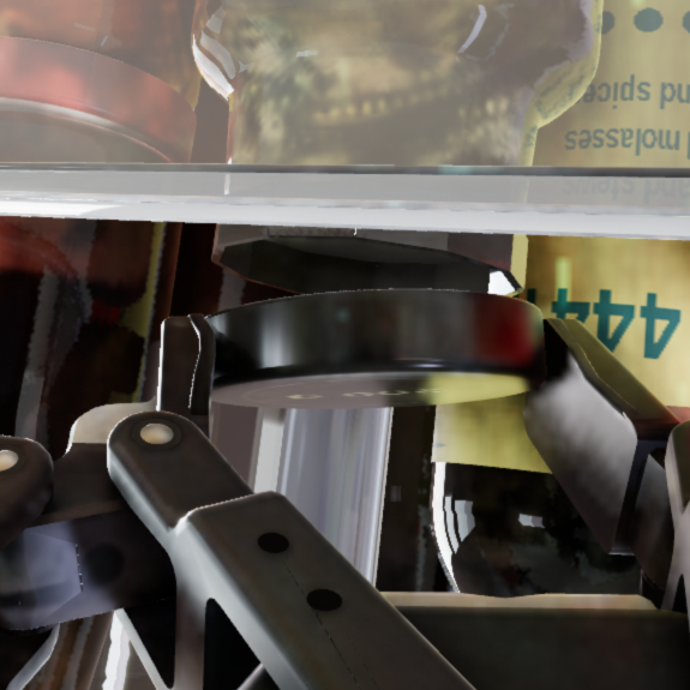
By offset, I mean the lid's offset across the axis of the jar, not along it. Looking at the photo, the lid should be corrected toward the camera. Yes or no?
Yes

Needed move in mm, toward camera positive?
4 mm

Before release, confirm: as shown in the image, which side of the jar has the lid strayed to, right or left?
Right

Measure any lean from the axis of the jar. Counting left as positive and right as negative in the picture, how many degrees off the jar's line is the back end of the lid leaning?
-10°

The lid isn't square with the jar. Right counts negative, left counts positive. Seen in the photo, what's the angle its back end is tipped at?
-10°
